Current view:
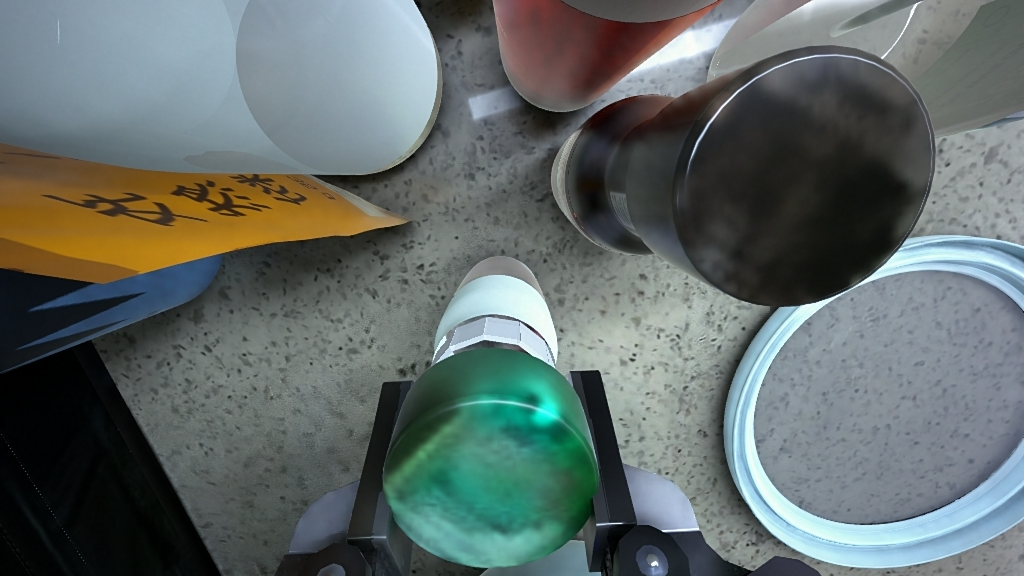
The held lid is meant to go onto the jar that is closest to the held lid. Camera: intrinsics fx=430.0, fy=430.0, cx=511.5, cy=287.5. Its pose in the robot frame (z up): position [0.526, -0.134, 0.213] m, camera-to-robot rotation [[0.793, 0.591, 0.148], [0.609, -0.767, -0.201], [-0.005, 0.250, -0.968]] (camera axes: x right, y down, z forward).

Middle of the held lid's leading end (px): (493,429)
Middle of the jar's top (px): (491,399)
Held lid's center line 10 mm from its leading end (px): (492,462)
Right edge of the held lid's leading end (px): (585,435)

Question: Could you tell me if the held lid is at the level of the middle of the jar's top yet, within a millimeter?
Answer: No
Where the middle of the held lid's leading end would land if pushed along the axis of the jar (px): (496,392)
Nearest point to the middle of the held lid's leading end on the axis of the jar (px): (488,438)

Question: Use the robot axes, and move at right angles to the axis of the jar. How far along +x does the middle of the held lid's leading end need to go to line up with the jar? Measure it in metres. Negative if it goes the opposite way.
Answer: +0.0003

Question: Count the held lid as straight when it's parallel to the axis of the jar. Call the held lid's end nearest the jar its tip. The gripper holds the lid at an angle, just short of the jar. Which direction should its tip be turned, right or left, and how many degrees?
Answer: Right, 2 degrees

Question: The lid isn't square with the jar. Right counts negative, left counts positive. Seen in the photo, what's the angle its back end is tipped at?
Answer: -2°

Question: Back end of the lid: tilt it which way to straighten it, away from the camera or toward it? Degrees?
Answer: Toward the camera, 6°

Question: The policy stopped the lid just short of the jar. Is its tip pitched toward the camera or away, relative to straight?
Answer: Its tip is pitched toward the camera.

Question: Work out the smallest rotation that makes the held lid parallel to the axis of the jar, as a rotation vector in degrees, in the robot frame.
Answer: [-4, -5, 0]

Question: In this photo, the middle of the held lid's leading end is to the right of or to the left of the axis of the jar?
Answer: Right

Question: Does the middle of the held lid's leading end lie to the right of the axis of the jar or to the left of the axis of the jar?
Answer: Right

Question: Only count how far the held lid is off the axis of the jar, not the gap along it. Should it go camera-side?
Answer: No.

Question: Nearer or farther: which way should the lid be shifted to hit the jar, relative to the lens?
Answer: Farther
